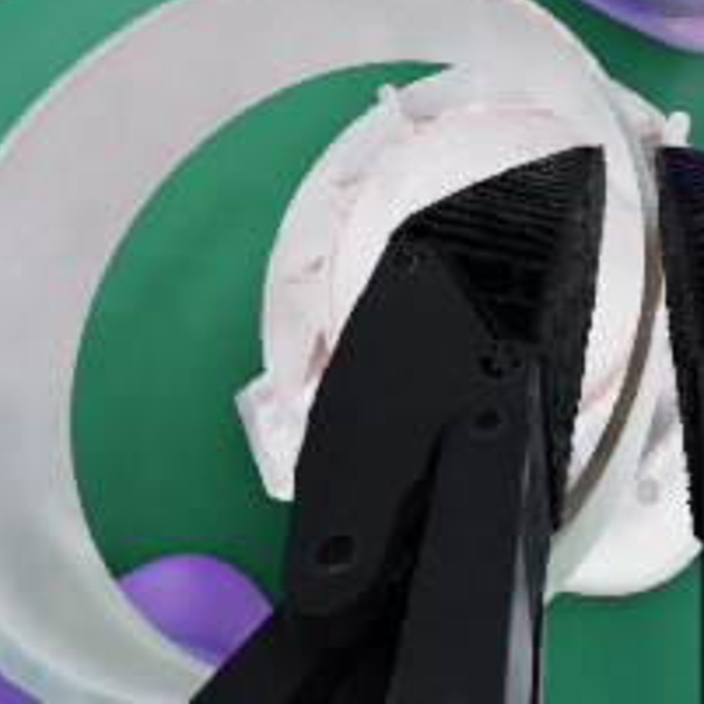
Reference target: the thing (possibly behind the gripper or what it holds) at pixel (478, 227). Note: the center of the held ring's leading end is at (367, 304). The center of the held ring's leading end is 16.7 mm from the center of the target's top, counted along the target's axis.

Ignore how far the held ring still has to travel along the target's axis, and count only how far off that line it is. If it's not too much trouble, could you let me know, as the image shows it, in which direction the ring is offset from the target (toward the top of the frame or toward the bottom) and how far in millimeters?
Toward the bottom of the frame, 23.0 mm
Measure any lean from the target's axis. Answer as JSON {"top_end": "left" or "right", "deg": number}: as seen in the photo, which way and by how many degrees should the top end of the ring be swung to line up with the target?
{"top_end": "left", "deg": 5}
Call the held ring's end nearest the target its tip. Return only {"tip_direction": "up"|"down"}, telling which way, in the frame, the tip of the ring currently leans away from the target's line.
{"tip_direction": "up"}
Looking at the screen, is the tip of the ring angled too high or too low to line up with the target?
Too high
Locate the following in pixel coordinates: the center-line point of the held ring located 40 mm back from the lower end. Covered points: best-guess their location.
(310, 247)
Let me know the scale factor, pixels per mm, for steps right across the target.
3.9
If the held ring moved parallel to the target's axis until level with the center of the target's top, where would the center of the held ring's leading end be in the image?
(390, 326)
